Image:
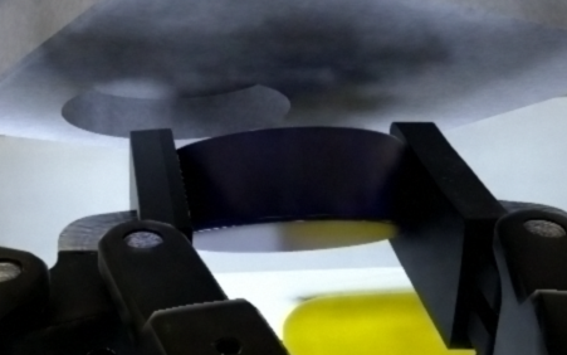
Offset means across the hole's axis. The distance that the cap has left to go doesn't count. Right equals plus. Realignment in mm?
-18 mm
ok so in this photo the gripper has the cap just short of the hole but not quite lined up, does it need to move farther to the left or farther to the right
farther to the left
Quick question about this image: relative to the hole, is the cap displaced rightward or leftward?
It's displaced rightward.
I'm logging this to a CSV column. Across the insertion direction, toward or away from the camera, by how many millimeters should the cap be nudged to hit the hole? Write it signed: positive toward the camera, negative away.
-4
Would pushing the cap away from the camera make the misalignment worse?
No
